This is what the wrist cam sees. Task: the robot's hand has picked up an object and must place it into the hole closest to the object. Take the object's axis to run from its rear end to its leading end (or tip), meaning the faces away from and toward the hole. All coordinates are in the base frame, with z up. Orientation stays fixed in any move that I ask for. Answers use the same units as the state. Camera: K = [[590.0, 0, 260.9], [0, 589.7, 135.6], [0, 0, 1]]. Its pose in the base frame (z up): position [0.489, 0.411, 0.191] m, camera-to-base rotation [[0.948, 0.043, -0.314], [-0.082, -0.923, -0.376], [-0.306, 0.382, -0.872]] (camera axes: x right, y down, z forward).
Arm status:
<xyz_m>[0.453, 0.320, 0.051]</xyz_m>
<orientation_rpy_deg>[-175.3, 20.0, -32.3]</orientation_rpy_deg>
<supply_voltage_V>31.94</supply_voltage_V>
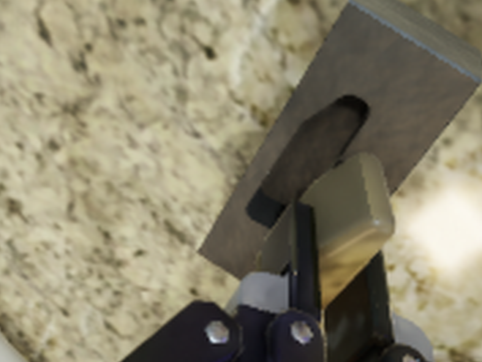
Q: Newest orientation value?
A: [-175.3, 20.0, -32.3]

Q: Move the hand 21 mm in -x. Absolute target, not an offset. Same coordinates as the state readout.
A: [0.432, 0.320, 0.051]

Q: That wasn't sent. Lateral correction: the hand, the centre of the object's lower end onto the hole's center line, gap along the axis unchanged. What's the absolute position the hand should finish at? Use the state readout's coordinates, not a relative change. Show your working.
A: Now at [0.453, 0.320, 0.051]
Move by [-0.005, 0.010, 0.000]
x: 0.453 - 0.005 = 0.448
y: 0.320 + 0.010 = 0.330
z: 0.051 + 0.000 = 0.051
Answer: [0.448, 0.330, 0.051]
